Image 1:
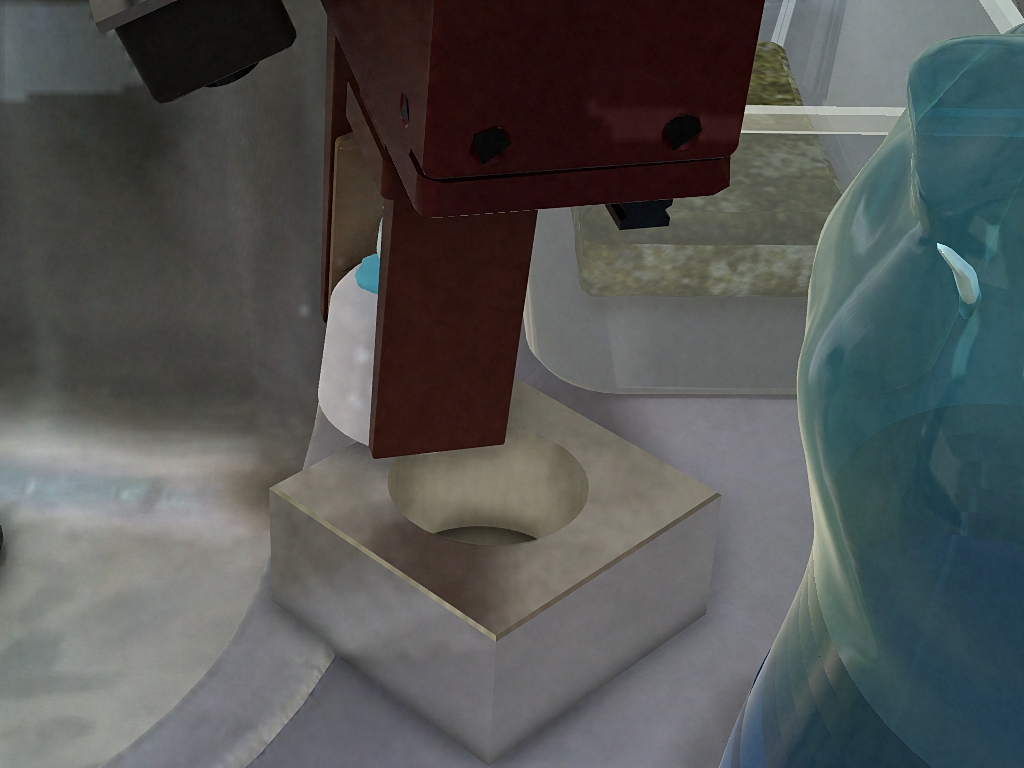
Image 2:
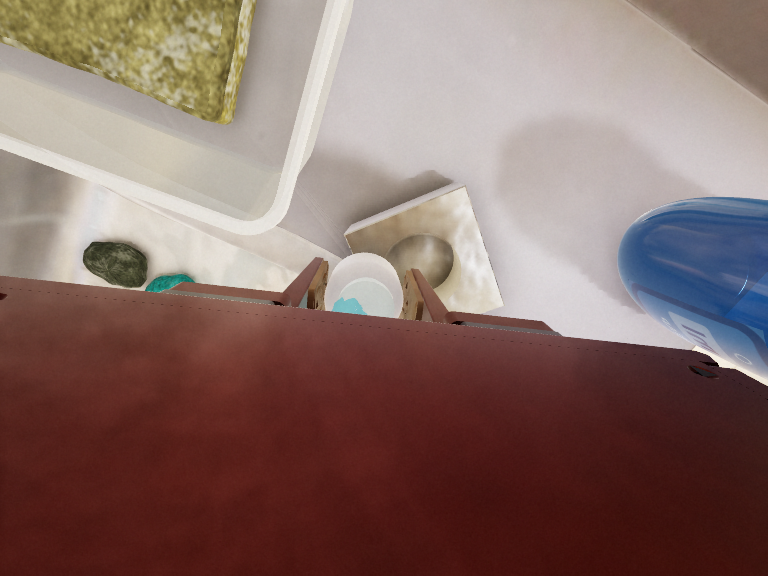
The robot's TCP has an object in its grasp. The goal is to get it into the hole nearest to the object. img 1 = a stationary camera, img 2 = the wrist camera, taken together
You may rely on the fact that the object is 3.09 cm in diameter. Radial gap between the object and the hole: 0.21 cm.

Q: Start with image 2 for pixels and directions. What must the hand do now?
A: Tilt the object's back end 4 degrees to the left and 5 degrees away from the viewer, pivoting on its leading end. Shift the object 24.6 mm to the right and 7.2 mm toward the viewer. Then push it straight in.
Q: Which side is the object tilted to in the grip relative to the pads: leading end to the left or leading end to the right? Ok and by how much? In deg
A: 0 degrees
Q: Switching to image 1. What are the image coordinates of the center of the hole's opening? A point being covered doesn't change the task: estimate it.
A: (488, 482)
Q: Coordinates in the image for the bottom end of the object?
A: (403, 400)
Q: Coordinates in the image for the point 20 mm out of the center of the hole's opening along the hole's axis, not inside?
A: (493, 387)
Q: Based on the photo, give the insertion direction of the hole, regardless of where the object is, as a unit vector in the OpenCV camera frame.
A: [-0.05, 0.83, 0.55]
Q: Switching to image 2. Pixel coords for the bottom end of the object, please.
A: (364, 287)
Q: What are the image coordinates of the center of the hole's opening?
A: (421, 272)
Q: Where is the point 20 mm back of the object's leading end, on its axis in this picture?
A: (364, 299)
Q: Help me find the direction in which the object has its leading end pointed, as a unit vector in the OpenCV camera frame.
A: [-0.04, -0.24, 0.97]
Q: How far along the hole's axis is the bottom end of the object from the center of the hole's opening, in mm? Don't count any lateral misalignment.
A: 2.9 mm
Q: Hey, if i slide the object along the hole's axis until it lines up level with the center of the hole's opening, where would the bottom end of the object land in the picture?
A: (365, 285)
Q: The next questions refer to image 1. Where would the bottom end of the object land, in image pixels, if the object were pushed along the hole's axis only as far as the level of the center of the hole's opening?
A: (402, 413)
